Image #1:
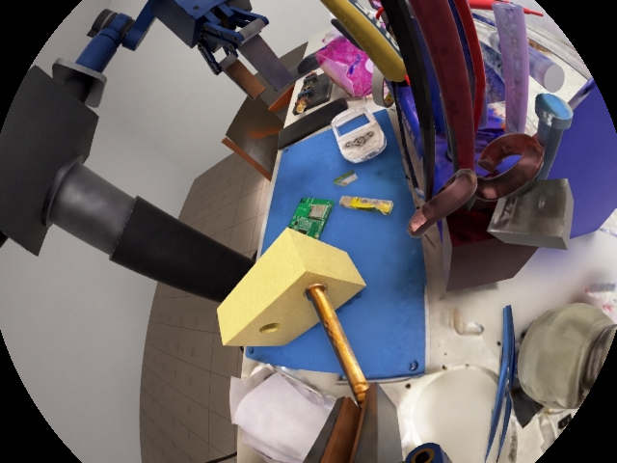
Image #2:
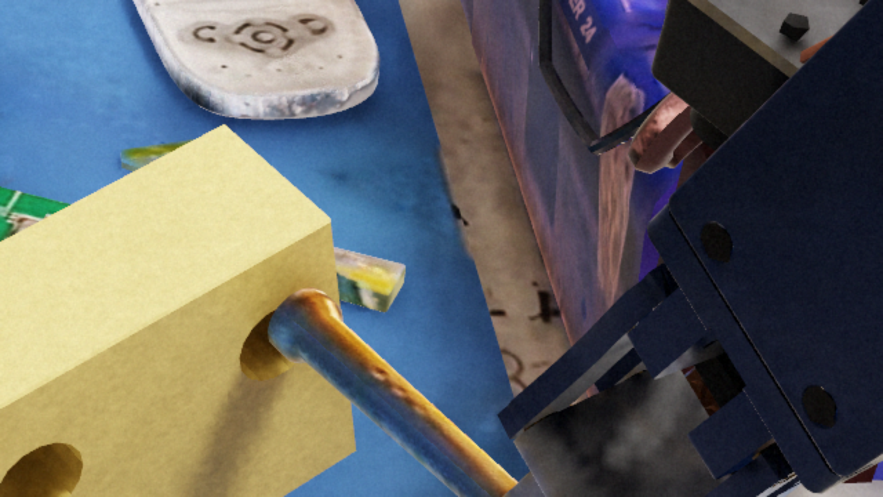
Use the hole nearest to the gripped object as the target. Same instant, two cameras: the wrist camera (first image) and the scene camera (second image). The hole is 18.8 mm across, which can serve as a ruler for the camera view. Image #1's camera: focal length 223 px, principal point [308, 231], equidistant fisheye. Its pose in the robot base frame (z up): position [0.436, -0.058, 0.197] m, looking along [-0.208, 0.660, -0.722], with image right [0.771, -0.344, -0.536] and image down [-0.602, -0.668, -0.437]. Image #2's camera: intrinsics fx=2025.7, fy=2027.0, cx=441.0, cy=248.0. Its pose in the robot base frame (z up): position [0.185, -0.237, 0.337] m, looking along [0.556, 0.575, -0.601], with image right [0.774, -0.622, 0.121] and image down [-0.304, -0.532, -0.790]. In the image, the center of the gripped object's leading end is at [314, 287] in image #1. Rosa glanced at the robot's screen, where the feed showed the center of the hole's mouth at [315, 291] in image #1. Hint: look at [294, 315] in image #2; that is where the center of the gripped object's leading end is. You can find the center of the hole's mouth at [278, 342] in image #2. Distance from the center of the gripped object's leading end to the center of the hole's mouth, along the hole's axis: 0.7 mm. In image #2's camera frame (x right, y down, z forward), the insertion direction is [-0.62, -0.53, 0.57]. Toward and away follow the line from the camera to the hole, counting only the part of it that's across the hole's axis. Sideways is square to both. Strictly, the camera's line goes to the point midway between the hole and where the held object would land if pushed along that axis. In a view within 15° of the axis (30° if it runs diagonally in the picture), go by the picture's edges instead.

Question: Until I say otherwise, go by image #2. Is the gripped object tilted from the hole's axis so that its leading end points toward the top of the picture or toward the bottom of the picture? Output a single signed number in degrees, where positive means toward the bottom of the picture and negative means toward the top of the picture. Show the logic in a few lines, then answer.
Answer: Leading end at [294, 315]
50 mm back along its center line: [449, 454]
If it were straight, that would be at [447, 461]
The difference has a component of 5.9 px toward the top of the picture
At about 5.31 px/mm, that's 5.9 / 5.31 = 1.1 mm
Its rear end leans asin(1.1 / 50) = 1° that way, so its leading end points toward the bottom of the picture
=> 1
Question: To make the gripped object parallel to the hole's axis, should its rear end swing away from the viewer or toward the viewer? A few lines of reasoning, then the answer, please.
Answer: If it were straight, the gripped object would be seen about 53° from end-on
It's seen about 52° from end-on
Its rear end leans 53 - 52 = 1° toward the viewer, so its leading end points away from the viewer
=> away
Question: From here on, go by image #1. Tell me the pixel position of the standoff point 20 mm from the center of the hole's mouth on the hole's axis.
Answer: [326, 315]
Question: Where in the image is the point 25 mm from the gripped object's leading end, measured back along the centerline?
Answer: [328, 319]
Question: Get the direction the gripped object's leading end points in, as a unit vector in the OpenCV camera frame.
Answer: [-0.33, -0.65, 0.68]
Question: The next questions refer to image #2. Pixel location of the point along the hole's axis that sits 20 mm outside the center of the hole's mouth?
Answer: [336, 398]
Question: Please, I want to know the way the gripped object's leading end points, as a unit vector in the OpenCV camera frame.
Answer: [-0.63, -0.50, 0.59]
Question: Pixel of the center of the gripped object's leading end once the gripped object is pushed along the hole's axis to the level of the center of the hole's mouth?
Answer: [292, 313]
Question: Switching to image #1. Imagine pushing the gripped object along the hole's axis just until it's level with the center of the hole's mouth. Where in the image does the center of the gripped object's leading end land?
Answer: [314, 286]
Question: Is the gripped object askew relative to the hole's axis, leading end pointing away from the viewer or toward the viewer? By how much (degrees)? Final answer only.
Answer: 2° away
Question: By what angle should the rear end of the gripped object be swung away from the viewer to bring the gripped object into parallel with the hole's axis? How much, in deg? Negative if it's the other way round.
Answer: 2
